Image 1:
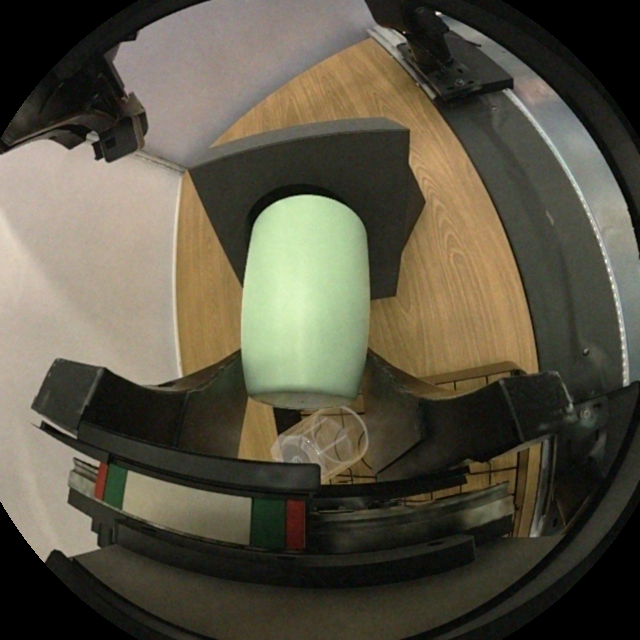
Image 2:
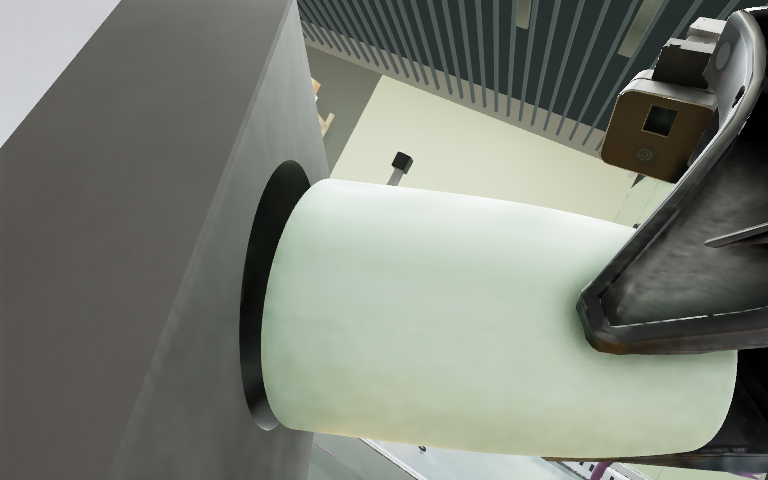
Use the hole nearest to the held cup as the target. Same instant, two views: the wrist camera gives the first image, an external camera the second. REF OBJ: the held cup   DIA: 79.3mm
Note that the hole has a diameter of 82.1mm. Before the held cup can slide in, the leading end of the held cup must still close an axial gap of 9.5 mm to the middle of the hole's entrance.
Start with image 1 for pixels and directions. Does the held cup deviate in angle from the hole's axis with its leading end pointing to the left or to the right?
Right
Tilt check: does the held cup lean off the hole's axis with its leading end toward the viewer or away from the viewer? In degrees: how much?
Toward, 8°
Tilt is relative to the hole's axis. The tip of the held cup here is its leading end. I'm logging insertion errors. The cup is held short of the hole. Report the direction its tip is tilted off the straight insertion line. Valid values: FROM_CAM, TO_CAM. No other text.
TO_CAM
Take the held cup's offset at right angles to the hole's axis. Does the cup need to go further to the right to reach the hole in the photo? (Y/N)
N
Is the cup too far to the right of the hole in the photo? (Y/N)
Y
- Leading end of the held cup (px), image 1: [308, 242]
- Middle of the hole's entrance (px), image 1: [300, 236]
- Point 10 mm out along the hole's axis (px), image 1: [300, 244]
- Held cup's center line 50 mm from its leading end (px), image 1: [305, 304]
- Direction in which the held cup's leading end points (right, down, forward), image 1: [0.01, -0.88, 0.48]
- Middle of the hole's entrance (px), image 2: [290, 289]
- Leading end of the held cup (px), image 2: [322, 298]
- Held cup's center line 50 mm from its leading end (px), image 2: [477, 318]
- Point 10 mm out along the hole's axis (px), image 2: [321, 290]
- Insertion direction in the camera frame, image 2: [-1.00, -0.05, 0.05]
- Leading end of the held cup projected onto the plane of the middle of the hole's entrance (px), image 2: [294, 297]
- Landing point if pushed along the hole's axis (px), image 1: [308, 235]
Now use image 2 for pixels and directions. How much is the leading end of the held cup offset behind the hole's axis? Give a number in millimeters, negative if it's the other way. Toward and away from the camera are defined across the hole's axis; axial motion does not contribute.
5
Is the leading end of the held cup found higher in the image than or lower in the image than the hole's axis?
Lower
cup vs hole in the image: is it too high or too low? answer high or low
low
